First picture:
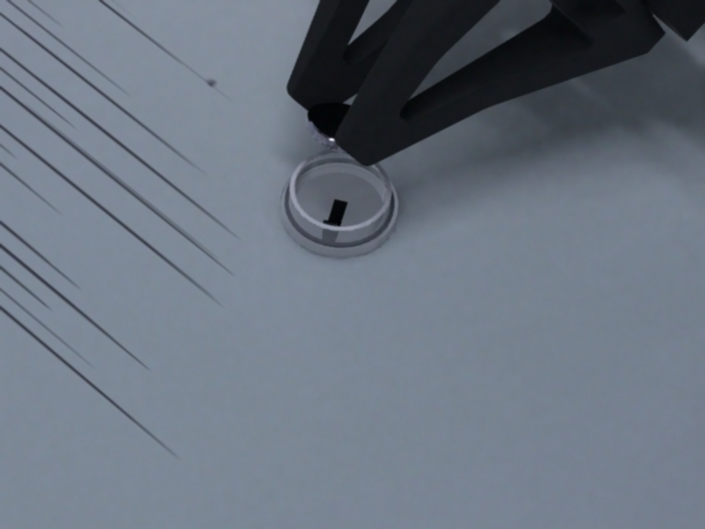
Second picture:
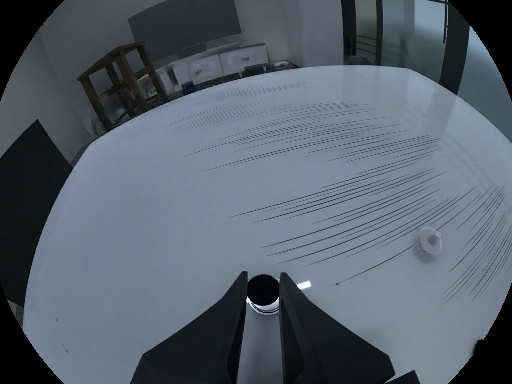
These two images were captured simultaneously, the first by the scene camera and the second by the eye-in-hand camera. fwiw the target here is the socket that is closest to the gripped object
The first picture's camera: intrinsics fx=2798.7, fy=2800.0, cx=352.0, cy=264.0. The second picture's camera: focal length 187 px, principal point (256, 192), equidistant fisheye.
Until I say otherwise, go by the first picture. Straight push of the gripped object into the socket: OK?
No. Tilt the gripped object's rear end 13° left and 22° towards the camera, pivoting on its leading end. Then push it straight in.
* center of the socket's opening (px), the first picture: (340, 189)
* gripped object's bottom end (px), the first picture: (343, 134)
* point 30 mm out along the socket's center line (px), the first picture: (346, 114)
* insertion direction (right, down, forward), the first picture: [-0.05, 0.58, 0.81]
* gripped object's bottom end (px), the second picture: (263, 289)
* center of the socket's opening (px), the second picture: (267, 294)
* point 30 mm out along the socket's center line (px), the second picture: (260, 287)
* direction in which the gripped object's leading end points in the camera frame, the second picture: [0.01, 0.27, 0.96]
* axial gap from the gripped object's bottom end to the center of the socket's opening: 21.8 mm
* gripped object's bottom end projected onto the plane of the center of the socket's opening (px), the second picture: (267, 294)
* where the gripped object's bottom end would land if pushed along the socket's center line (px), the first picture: (339, 188)
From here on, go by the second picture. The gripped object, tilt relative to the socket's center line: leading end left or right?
left
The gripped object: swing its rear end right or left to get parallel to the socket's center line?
left
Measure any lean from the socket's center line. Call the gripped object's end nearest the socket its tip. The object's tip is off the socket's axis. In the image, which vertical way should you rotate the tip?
Down
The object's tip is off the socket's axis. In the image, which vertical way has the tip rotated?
Up
